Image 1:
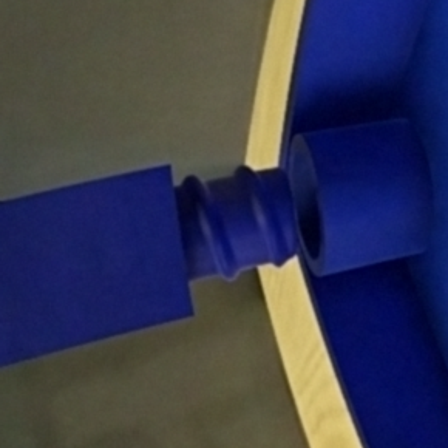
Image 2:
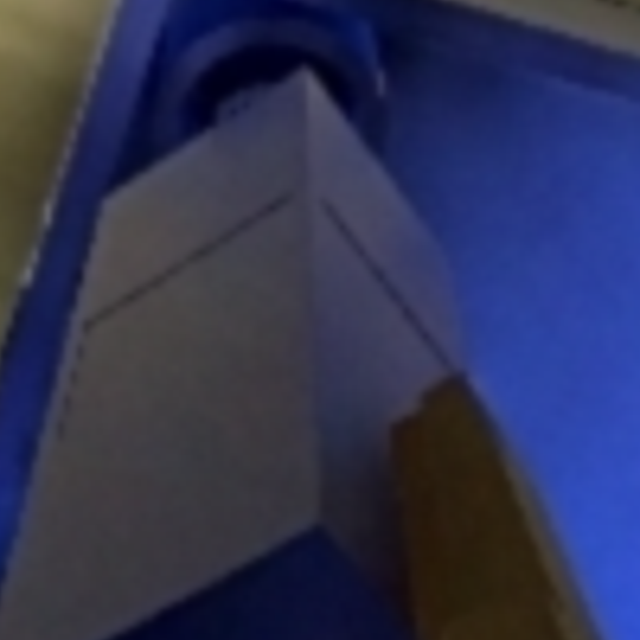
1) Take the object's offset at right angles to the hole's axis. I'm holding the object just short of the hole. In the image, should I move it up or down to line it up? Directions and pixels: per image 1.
up

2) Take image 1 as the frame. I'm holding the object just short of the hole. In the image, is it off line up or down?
down

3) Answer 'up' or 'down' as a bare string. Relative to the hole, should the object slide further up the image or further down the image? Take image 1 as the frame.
up

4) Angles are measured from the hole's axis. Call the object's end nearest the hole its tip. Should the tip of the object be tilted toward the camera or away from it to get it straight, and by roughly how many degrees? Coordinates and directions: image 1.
Away from the camera, 2°

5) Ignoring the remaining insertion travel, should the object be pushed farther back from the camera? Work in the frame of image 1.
Yes.

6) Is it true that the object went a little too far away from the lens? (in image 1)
No
